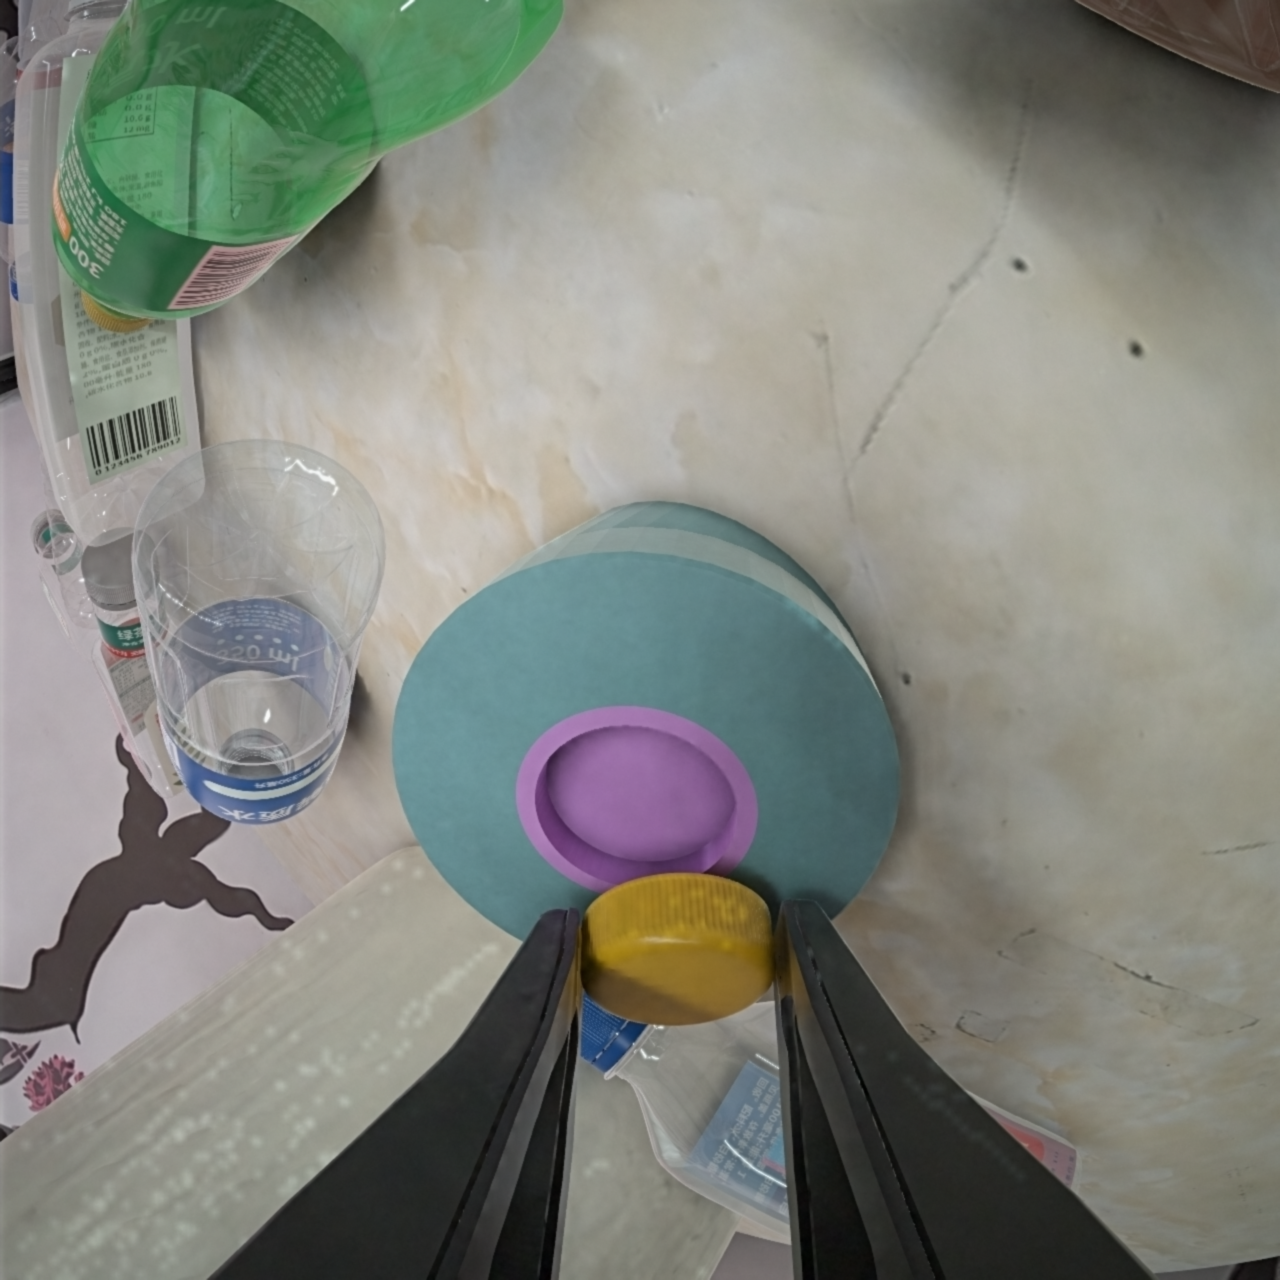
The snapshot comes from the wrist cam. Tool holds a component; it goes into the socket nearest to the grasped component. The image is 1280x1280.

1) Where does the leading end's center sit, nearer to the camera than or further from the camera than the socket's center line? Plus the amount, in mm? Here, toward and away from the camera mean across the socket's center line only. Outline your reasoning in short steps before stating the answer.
Leading end at [676, 929], socket at [634, 814]
Gap along the axis ≈ 6.3 mm
Pushed straight in, it lands at [679, 902]
Its miss has a component of 79.7 px further from the camera
Scale that way ≈ 4.67 px/mm
Offset = 79.7 / 4.67 = 17.1 mm
=> 17.1 mm further
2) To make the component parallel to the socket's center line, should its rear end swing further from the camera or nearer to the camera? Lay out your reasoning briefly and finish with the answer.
If it were straight, the component would be seen about 47° from end-on
It's seen about 56° from end-on
Its rear end leans 56 - 47 = 9° further from the camera, so its leading end points nearer to the camera
=> Nearer
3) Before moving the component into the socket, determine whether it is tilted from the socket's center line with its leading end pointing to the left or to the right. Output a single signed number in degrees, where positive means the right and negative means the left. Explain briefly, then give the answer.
Leading end at [676, 929]
10 mm back along its center line: [678, 982]
If it were straight, that would be at [670, 977]
The difference has a component of 9.7 px to the right
At about 6.78 px/mm, that's 9.7 / 6.78 = 1.4 mm
Its rear end leans asin(1.4 / 10) = 8° that way, so its leading end points to the left
=> -8
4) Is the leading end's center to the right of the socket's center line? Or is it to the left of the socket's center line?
Right
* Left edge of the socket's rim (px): [534, 796]
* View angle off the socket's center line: 38 degrees
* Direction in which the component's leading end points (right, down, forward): [0.00, -0.51, 0.86]
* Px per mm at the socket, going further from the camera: 5.2
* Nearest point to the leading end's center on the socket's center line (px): [628, 840]
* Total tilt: 12 degrees
